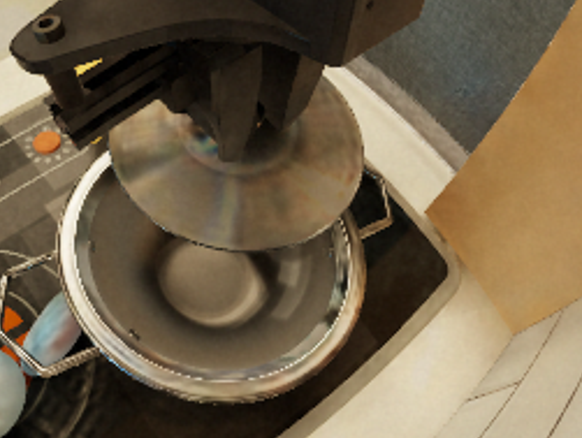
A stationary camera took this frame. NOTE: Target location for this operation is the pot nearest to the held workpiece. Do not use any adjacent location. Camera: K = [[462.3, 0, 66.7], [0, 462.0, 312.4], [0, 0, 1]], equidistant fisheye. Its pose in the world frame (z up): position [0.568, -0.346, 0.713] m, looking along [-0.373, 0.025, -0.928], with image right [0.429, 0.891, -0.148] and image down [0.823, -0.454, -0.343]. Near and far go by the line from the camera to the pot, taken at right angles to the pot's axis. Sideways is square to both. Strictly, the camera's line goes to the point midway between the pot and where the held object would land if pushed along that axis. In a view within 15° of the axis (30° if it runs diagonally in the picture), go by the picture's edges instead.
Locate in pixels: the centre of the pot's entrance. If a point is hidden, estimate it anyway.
[218, 238]
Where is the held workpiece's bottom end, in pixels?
[237, 131]
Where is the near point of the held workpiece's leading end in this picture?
[208, 248]
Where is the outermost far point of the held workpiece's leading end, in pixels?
[254, 44]
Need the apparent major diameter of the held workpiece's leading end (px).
256 px
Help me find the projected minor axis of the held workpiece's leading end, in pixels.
209 px
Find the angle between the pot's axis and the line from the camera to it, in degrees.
30.7°
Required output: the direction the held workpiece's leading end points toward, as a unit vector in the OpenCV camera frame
[0.28, 0.24, 0.93]
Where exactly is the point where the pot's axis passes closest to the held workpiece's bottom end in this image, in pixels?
[227, 206]
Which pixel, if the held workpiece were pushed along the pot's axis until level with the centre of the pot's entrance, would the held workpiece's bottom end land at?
[229, 166]
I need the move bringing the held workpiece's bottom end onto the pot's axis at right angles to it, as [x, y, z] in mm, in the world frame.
[22.0, -19.9, 0.0]
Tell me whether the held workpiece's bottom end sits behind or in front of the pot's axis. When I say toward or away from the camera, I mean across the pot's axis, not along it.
Behind
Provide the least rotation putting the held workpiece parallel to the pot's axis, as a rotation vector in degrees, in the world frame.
[-10, -2, 0]
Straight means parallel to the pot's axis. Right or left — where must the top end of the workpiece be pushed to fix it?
It must be pushed to the right.
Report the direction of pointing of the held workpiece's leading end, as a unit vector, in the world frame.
[-0.03, 0.17, -0.99]
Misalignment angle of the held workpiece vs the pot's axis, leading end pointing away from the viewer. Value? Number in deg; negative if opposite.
8.3
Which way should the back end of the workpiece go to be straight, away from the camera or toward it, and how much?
Away from the camera, 8.3 degrees.
